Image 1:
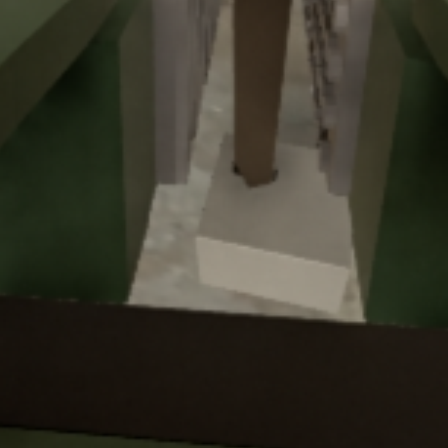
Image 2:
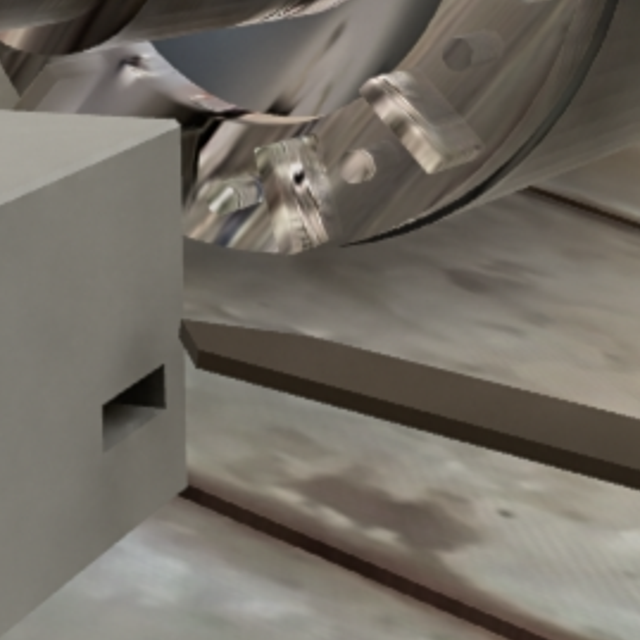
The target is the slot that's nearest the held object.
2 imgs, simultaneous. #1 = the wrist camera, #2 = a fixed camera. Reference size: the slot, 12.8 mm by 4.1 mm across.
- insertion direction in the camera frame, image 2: [-0.92, -0.11, 0.38]
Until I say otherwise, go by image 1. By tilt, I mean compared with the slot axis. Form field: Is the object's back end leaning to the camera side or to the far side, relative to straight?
The back end leans 9.4° to the far side.
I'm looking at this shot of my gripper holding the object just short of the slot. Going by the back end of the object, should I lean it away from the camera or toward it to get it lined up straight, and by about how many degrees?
Toward the camera, 9.4°
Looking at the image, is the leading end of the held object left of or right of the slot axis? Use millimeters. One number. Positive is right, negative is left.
0
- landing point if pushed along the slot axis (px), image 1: (251, 194)
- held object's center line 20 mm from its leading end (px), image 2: (410, 392)
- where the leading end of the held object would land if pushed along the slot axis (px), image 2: (128, 325)
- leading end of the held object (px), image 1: (251, 187)
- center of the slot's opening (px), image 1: (254, 171)
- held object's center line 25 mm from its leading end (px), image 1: (255, 121)
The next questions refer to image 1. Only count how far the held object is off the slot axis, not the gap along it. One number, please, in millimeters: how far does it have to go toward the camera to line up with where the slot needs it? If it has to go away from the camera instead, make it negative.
-7 mm
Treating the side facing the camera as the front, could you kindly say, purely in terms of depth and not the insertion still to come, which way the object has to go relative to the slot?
Toward the back
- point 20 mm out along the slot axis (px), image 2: (364, 432)
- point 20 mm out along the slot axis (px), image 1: (255, 130)
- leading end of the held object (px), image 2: (175, 330)
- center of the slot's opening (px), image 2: (134, 407)
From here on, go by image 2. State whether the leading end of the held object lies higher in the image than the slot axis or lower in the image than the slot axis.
higher
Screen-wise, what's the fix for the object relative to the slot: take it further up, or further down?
Take it further down on the screen.
